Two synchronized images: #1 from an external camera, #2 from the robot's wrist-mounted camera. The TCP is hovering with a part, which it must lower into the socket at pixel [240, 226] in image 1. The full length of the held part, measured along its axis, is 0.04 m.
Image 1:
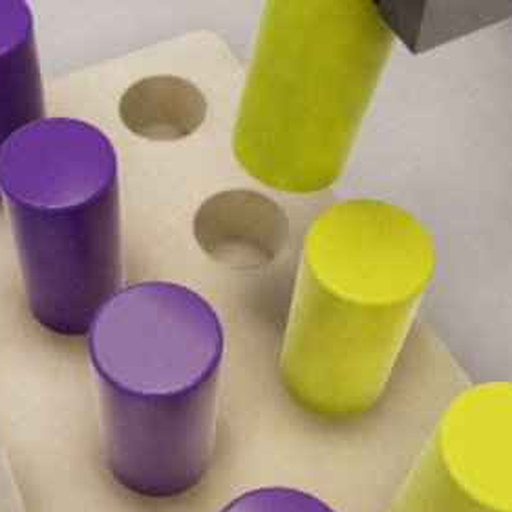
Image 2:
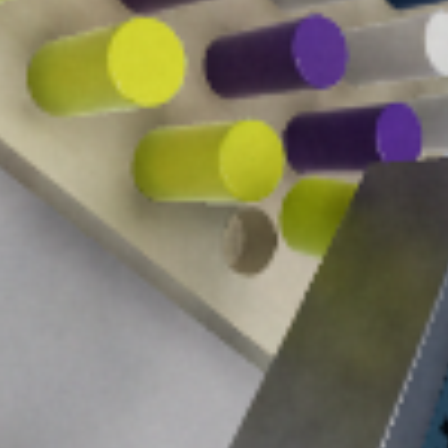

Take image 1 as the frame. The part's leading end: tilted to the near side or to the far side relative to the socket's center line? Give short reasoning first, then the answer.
Leading end at x=289, y=149
20 mm back along its center line: x=332, y=12
If it were straight, that would be at x=310, y=19
The difference has a component of 10.9 px to the far side
At about 6.87 px/mm, that's 10.9 / 6.87 = 1.6 mm
Its tail end leans asin(1.6 / 20) = 5° that way, so its leading end points to the near side
=> near side
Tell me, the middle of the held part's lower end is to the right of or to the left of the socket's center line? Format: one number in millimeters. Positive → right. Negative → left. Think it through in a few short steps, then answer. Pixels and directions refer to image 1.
Leading end at x=289, y=149, socket at x=240, y=226
Gap along the axis ≈ 27.4 mm
Pushed straight in, it lands at x=269, y=275
Its miss has a component of 34.5 px right
Scale that way ≈ 6.85 px/mm
Offset = 34.5 / 6.85 = 5.0 mm
=> 5.0
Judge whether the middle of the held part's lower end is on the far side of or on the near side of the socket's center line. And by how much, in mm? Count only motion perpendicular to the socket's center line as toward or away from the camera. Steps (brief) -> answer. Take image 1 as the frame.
Image 1: leading end at x=289, y=149, socket at x=240, y=226
Image 2: leading end at x=310, y=215, socket at x=251, y=241
Let g be the gap along the axis, d the offset away from image 1's camera, and s the offset to the right in image 1
s ≈ 5.0 mm
In image 1 it looks 9.6 mm out along the axis: 0.59 g + 0.81 d - 0.02 s = 9.6
In image 2 it looks -5.2 mm across the axis (down is positive): 0.91 d + 0.41 s = -5.2
Solving: g = 27.4 mm, d = -8.0 mm
=> 8.0 mm to the near side
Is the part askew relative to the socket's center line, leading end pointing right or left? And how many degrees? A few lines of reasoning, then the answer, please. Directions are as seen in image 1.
Leading end at x=289, y=149
20 mm back along its center line: x=332, y=12
If it were straight, that would be at x=310, y=19
The difference has a component of 21.0 px right
At about 9.84 px/mm, that's 21.0 / 9.84 = 2.1 mm
Its tail end leans asin(2.1 / 20) = 6° that way, so its leading end points left
=> 6 degrees left
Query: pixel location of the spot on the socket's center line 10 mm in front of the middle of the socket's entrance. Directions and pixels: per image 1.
x=245, y=183
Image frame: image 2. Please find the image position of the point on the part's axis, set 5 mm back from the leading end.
x=326, y=219
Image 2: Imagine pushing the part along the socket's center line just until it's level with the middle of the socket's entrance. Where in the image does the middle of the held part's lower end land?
x=222, y=213
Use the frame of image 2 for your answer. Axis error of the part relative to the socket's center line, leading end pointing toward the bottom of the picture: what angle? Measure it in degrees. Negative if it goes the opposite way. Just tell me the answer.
-7
